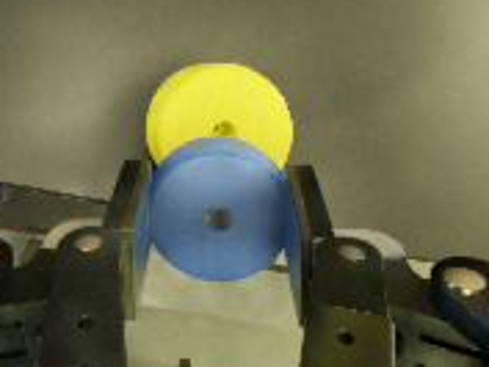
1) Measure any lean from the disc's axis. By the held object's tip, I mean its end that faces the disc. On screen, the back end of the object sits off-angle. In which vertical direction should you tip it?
Up

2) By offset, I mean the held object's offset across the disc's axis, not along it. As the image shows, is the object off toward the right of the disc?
No

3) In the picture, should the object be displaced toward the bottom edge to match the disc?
No
